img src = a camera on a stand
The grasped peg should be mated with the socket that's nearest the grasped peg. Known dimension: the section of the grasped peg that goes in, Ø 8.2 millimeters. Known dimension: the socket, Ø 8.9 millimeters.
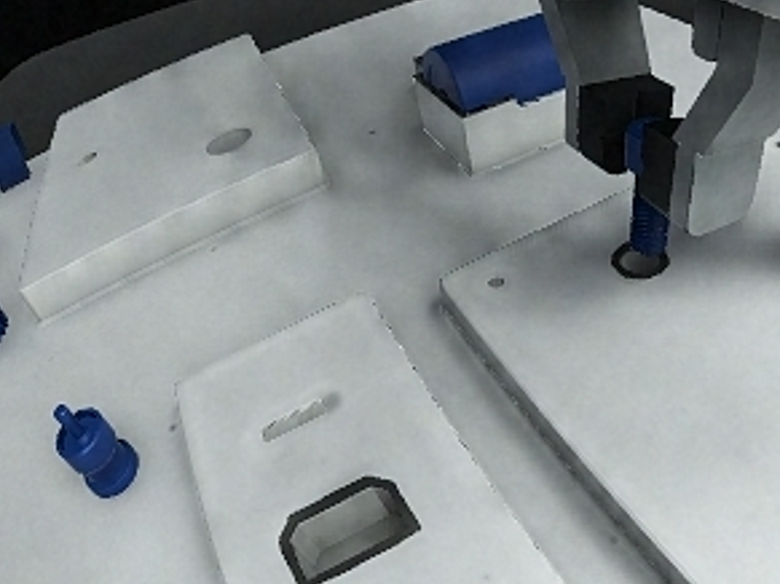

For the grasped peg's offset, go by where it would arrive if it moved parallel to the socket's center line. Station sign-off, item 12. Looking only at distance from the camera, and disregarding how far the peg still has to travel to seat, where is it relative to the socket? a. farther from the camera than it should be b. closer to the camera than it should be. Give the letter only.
a
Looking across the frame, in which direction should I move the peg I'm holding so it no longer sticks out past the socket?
To the left.
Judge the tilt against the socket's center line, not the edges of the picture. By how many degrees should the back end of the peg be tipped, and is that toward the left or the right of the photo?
5.2°, toward the left.
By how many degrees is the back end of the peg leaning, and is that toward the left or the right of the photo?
5.2°, toward the right.
